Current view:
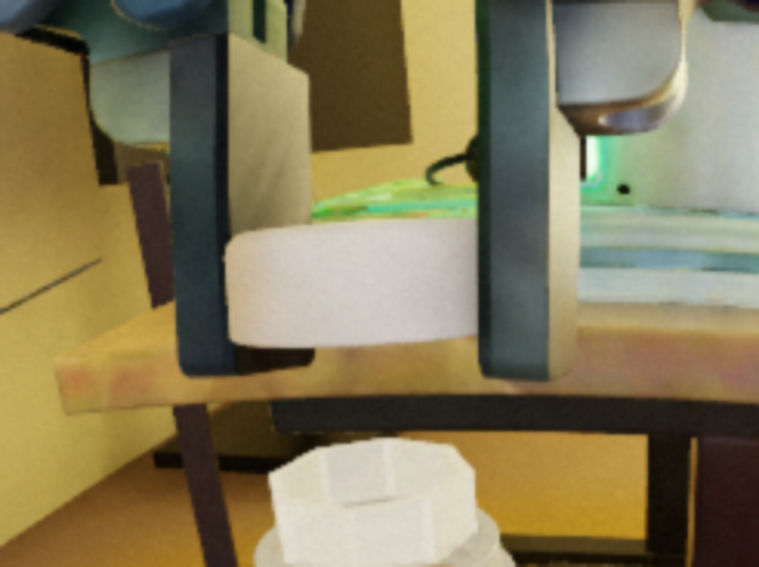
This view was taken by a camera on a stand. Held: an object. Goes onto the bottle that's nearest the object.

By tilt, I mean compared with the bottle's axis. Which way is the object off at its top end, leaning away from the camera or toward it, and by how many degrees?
Away from the camera, 4.7°
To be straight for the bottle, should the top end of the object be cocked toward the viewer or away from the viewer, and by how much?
Toward the viewer, 4.7°
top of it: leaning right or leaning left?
right
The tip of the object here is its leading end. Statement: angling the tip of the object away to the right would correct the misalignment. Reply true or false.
true
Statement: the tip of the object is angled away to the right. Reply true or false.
false
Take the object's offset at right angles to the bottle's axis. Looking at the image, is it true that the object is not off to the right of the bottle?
No
